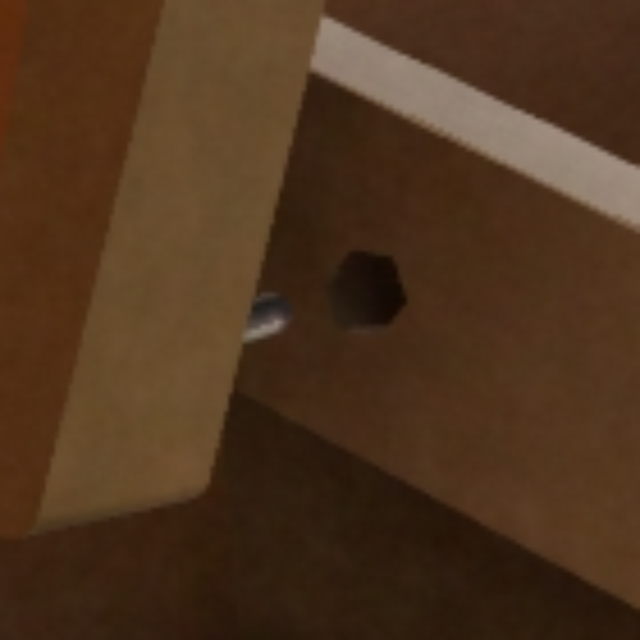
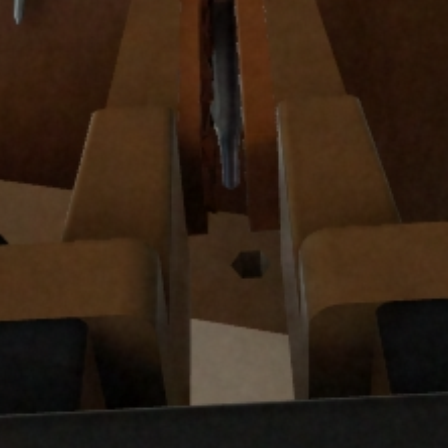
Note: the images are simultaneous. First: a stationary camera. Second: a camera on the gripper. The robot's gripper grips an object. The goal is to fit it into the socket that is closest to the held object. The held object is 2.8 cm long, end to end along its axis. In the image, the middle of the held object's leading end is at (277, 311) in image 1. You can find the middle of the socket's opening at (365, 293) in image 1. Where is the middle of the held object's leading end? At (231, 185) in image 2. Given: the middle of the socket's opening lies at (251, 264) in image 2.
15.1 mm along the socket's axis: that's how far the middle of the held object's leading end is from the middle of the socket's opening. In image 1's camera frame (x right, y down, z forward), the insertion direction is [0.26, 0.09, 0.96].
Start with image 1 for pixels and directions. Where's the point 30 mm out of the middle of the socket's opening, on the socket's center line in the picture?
(99, 300)

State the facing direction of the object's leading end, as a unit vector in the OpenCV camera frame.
[0.30, -0.05, 0.95]

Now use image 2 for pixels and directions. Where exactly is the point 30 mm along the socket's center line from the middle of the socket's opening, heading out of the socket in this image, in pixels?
(241, 100)

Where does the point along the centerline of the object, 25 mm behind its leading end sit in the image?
(223, 15)

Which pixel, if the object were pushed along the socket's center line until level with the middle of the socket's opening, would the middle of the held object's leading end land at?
(236, 262)

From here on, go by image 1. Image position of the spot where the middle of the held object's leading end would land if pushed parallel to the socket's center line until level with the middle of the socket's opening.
(393, 306)

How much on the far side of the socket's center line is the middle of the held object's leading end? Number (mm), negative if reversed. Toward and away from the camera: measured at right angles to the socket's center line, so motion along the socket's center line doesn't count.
-2

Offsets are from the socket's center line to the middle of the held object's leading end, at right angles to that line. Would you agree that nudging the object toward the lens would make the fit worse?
Yes

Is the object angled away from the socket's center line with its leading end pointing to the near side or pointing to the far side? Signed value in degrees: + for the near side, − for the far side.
3

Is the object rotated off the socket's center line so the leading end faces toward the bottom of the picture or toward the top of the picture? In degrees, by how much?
up, 8°
